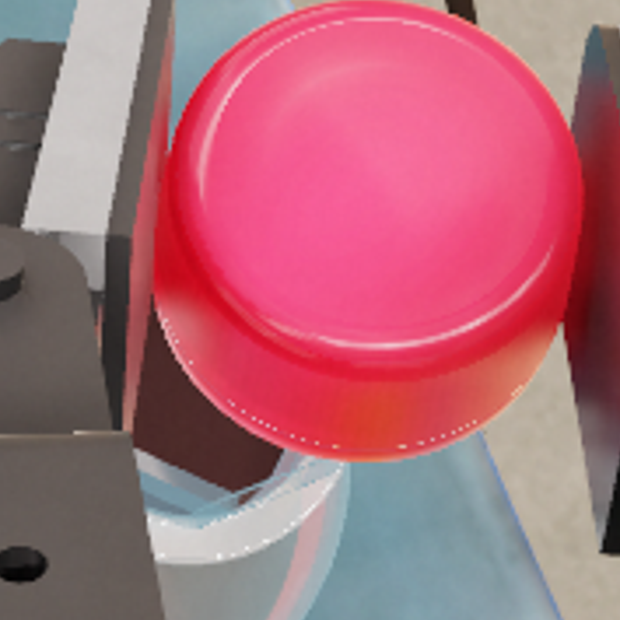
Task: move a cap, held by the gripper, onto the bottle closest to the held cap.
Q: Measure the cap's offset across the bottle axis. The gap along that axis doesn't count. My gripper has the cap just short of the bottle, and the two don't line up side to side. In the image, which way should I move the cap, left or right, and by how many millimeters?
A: Left, 7 mm
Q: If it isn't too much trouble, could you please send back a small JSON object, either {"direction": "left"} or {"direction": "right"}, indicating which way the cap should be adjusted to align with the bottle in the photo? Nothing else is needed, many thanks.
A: {"direction": "left"}
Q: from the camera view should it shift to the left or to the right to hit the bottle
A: to the left
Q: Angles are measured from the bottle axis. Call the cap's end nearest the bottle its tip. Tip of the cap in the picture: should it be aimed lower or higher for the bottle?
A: higher
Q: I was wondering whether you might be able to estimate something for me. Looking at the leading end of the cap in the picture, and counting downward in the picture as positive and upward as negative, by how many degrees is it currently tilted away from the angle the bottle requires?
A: +10°
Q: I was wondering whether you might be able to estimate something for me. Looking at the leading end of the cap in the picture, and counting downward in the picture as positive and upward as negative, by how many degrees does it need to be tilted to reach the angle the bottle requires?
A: -10°
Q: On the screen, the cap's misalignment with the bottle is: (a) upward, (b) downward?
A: (a) upward
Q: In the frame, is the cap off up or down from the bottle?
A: up
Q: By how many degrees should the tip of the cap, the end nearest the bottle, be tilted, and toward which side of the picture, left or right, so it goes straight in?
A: 12° to the left
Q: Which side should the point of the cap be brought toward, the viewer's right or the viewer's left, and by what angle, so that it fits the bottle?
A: The viewer's left, 12°
